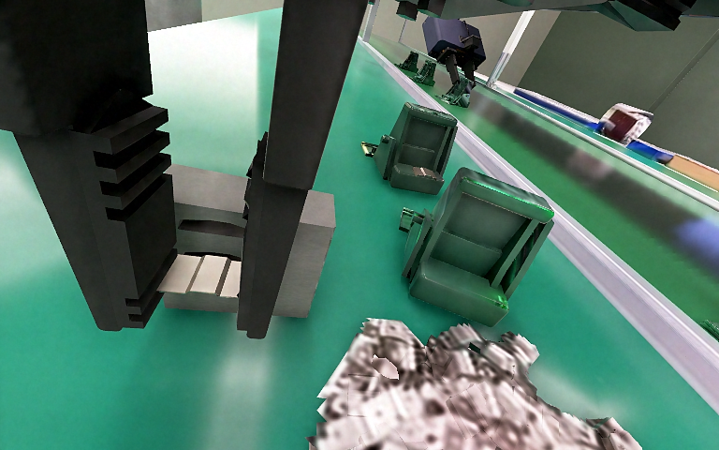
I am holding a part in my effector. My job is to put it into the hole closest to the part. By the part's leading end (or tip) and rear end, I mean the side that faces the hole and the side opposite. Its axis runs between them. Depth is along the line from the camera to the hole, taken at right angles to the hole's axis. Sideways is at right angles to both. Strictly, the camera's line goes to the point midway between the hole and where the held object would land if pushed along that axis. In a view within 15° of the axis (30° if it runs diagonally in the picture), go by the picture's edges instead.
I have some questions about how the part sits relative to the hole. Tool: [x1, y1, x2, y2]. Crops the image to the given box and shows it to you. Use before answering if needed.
[150, 160, 320, 330]
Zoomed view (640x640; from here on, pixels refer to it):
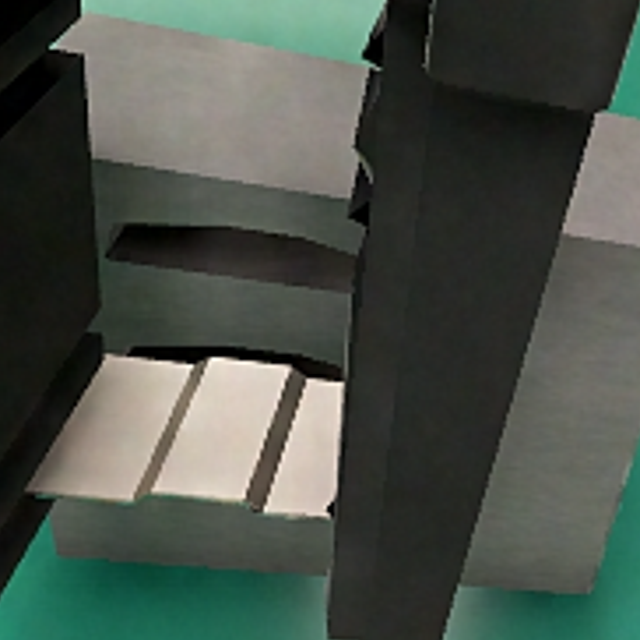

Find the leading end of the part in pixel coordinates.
(239, 377)

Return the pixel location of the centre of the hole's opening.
(251, 255)

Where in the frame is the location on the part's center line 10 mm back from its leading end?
(185, 509)

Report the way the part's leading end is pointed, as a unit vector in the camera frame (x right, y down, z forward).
[-0.11, -0.63, 0.77]

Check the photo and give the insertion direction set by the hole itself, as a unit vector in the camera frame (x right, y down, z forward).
[-0.11, -0.62, 0.78]

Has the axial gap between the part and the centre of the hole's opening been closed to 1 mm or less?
no

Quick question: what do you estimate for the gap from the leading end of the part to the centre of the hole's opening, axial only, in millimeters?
12.0

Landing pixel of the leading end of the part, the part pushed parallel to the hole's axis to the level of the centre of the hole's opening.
(288, 256)
